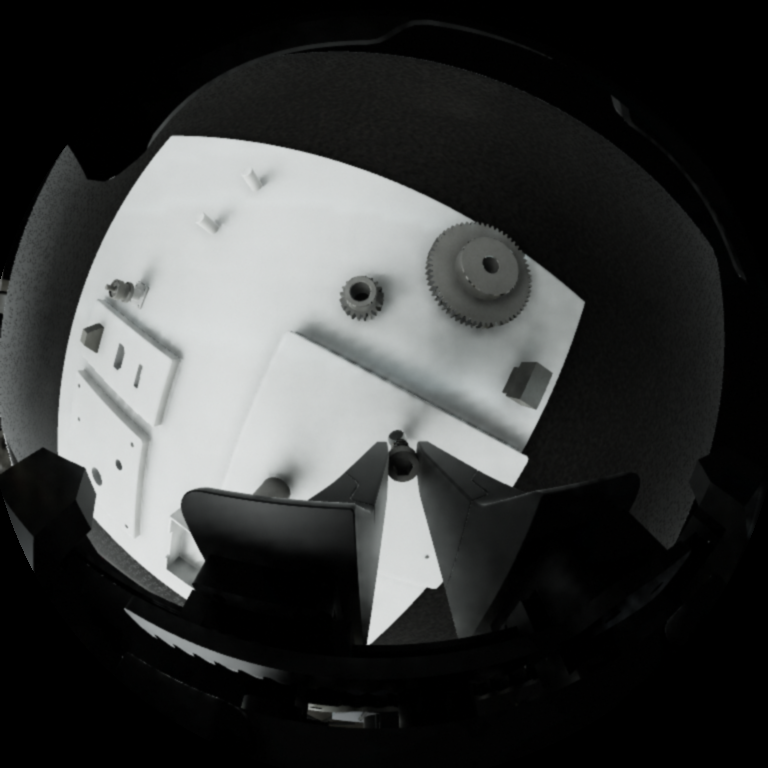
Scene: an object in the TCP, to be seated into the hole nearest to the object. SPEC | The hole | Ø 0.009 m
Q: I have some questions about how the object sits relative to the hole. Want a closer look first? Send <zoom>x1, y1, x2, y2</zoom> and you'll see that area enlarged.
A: <zoom>340, 400, 440, 500</zoom>
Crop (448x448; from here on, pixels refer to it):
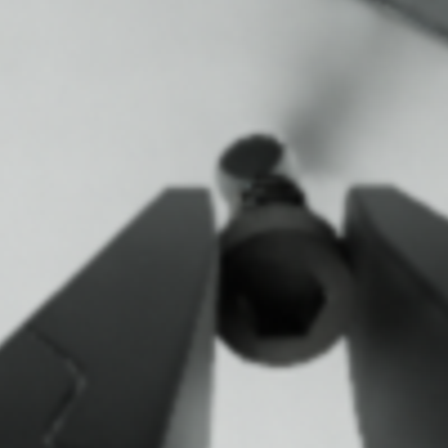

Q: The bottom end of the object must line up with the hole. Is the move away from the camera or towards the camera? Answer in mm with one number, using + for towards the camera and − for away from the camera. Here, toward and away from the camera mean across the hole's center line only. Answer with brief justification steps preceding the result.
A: Leading end at [268, 209], hole at [257, 174]
Gap along the axis ≈ 7.4 mm
Pushed straight in, it lands at [262, 189]
Its miss has a component of 16.0 px away from the camera
Scale that way ≈ 8.57 px/mm
Offset = 16.0 / 8.57 = 1.9 mm
=> 1.9

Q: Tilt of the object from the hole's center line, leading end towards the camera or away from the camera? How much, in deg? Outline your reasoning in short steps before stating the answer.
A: If it were straight, the object would be seen about 18° from end-on
It's seen about 16° from end-on
Its back end leans 18 - 16 = 2° towards the camera, so its leading end points away from the camera
=> 2° away

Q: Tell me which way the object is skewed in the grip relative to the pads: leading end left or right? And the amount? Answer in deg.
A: 3° right
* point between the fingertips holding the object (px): [262, 242]
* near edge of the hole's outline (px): [246, 137]
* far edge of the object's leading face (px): [279, 244]
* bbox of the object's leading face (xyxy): [229, 171, 307, 245]
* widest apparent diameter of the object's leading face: 78 px
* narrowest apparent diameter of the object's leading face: 73 px
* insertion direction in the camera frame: [-0.03, -0.07, 1.00]
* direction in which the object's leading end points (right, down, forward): [0.02, -0.05, 1.00]
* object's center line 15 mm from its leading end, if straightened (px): [282, 255]
